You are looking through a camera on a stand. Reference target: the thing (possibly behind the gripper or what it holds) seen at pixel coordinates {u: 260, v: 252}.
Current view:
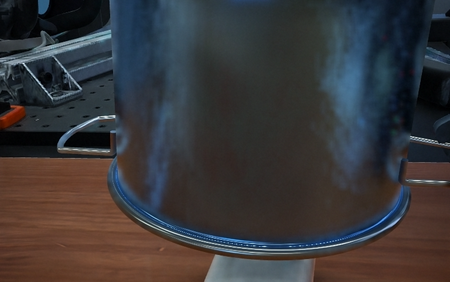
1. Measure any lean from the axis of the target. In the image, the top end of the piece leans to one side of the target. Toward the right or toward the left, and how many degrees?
Toward the right, 5°
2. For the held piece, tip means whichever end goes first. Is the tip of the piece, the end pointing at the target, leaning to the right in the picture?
No
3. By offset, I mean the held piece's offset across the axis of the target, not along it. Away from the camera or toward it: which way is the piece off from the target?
toward
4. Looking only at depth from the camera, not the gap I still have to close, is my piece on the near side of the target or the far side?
It's on the near side.
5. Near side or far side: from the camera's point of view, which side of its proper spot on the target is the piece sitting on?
Near side
